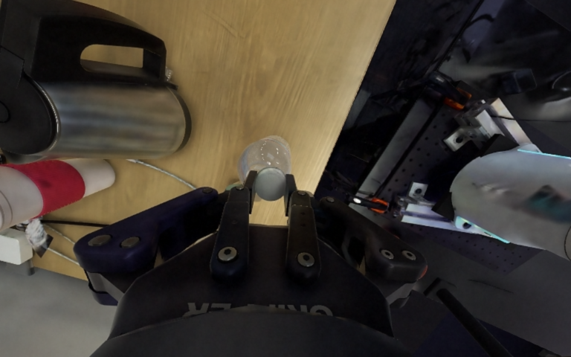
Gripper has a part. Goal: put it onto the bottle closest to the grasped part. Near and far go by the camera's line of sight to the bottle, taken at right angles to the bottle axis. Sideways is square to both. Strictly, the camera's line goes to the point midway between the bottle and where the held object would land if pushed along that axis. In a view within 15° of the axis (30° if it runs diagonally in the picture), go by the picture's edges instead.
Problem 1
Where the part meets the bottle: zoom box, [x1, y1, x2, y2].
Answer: [230, 130, 330, 230]
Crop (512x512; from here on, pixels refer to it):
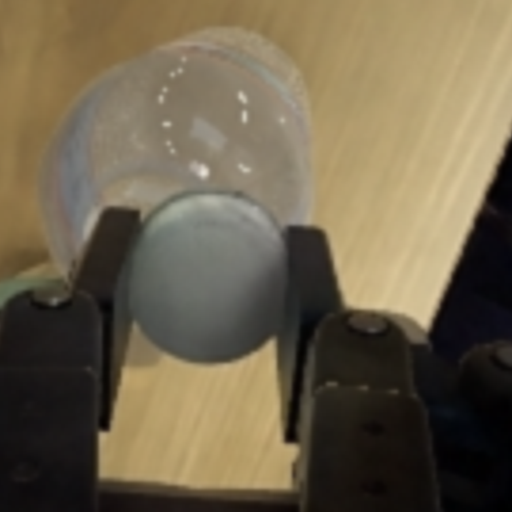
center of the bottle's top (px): (142, 252)
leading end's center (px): (210, 266)
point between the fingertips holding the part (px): (210, 271)
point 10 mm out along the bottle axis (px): (131, 269)
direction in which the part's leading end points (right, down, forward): [-0.07, -0.31, 0.95]
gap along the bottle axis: 6.3 mm
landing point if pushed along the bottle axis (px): (214, 255)
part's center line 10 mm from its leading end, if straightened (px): (204, 284)
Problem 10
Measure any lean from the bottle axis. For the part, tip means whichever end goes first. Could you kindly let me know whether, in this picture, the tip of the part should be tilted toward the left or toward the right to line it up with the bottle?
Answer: The tip should be tilted toward the right.
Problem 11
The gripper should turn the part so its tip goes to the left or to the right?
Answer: So the tip goes to the right.
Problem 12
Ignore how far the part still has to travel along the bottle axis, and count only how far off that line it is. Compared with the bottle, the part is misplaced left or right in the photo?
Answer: Right
